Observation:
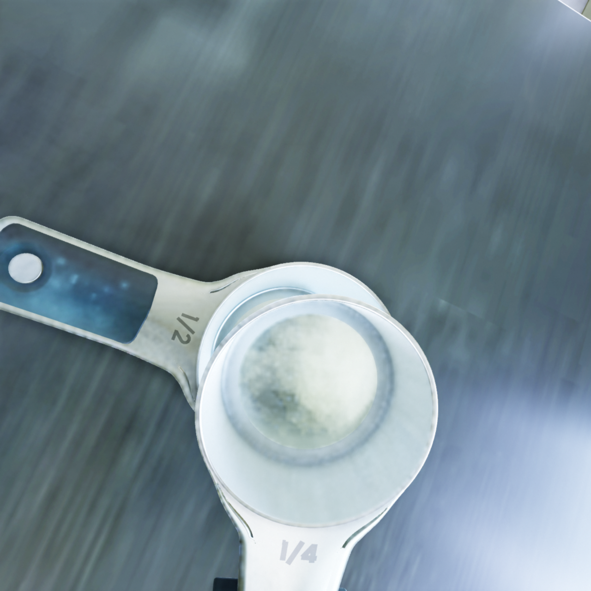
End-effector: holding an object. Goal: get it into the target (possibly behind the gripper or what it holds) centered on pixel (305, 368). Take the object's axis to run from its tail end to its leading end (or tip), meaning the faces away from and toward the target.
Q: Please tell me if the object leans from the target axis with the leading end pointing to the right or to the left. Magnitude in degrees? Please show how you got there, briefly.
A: Leading end at (308, 381)
20 mm back along its center line: (316, 406)
If it were straight, that would be at (326, 391)
The difference has a component of 10.1 px to the left
At about 3.79 px/mm, that's 10.1 / 3.79 = 2.7 mm
Its tail end leans asin(2.7 / 20) = 8° that way, so its leading end points to the right
Answer: Right, 8°
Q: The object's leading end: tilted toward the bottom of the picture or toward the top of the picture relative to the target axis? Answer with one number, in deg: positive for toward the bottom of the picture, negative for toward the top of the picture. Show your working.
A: Leading end at (308, 381)
20 mm back along its center line: (316, 406)
If it were straight, that would be at (326, 391)
The difference has a component of 15.5 px toward the bottom of the picture
At about 4.01 px/mm, that's 15.5 / 4.01 = 3.9 mm
Its tail end leans asin(3.9 / 20) = 11° that way, so its leading end points toward the top of the picture
Answer: -11
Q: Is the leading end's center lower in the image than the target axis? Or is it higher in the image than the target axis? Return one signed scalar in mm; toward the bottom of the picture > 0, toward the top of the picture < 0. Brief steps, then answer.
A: Leading end at (308, 381), target at (305, 368)
Gap along the axis ≈ 11.4 mm
Pushed straight in, it lands at (299, 377)
Its miss has a component of 8.3 px toward the bottom of the picture
Scale that way ≈ 3.03 px/mm
Offset = 8.3 / 3.03 = 2.7 mm
Answer: +2.7
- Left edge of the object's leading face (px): (219, 380)
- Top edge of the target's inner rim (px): (305, 265)
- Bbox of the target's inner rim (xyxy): [199, 266, 400, 476]
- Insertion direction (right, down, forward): [-0.21, 0.09, 0.97]
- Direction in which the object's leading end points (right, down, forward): [-0.07, -0.10, 0.99]
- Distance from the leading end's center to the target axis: 3.3 mm
